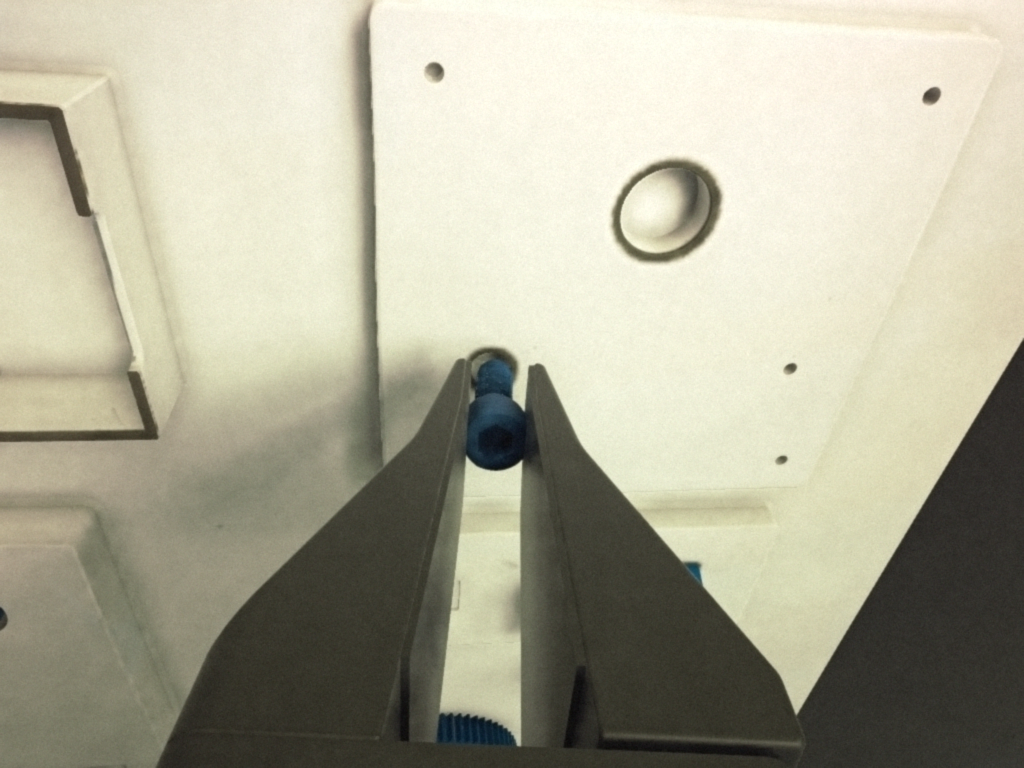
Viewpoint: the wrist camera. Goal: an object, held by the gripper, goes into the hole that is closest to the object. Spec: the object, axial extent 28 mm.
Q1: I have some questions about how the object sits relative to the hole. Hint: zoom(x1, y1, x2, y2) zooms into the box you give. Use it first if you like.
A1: zoom(400, 290, 600, 490)
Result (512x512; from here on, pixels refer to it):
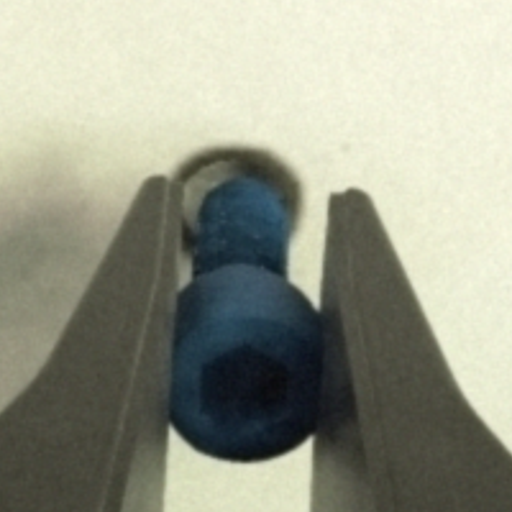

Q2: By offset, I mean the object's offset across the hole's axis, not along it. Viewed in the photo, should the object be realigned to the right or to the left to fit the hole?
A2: Left

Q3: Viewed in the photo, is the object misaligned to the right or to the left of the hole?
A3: Right

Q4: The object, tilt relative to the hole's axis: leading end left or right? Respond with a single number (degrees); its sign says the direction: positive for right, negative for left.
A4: 4

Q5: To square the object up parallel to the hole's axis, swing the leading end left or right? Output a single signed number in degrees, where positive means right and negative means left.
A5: -4

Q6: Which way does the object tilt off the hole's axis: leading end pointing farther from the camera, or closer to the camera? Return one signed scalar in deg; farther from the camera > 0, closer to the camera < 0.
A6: 11

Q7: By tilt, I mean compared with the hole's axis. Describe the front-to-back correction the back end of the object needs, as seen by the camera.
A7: Leaning away from the camera

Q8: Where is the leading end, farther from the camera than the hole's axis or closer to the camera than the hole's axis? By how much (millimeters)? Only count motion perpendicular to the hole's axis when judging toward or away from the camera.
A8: 0 mm
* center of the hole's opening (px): (232, 206)
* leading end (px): (242, 220)
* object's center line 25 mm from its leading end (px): (243, 373)
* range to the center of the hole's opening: 15.8 cm
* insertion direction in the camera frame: [-0.11, -0.60, 0.79]
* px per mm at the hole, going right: 11.7
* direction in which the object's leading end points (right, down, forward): [-0.02, -0.46, 0.89]
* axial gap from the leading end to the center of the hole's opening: 2 mm
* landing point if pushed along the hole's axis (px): (241, 209)
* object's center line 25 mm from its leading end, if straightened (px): (273, 419)
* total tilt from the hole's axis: 11°
